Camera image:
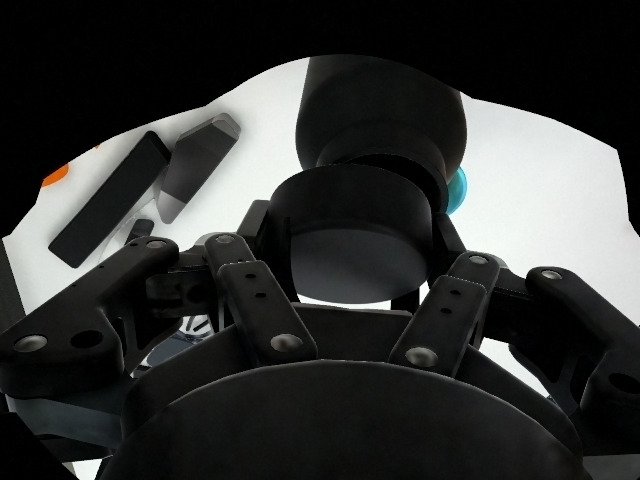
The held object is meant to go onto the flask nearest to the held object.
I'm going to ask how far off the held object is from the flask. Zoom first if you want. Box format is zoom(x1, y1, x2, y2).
zoom(240, 70, 540, 370)
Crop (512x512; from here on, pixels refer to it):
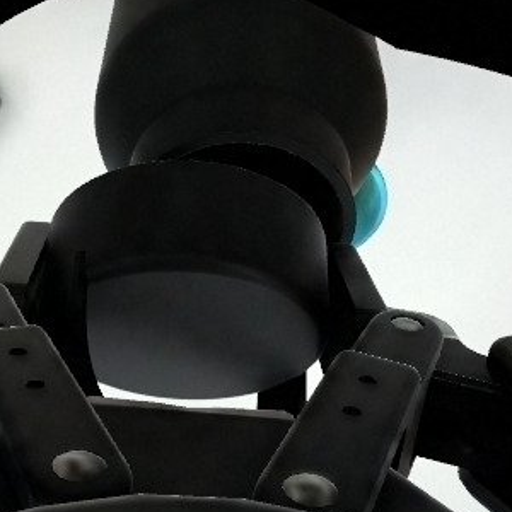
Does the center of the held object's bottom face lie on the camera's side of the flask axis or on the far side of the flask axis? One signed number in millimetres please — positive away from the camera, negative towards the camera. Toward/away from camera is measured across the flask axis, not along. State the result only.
-1.0
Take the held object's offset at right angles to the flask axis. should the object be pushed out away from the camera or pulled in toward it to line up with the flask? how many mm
pushed out away from the camera, 1.0 mm
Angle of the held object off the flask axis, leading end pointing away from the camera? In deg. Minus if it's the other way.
-13
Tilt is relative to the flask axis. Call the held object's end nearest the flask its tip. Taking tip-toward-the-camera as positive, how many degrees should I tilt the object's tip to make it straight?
-13 degrees
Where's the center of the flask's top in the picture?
(238, 227)
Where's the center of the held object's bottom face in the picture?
(185, 247)
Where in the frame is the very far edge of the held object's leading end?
(186, 315)
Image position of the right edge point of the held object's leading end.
(324, 251)
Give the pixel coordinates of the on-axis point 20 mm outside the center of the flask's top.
(237, 291)
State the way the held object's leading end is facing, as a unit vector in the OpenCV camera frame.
[0.07, -0.85, 0.52]
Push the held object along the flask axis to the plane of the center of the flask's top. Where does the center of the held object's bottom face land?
(187, 223)
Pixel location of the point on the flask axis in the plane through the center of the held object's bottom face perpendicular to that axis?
(238, 251)
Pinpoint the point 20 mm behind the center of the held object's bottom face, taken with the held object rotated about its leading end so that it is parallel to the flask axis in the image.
(181, 314)
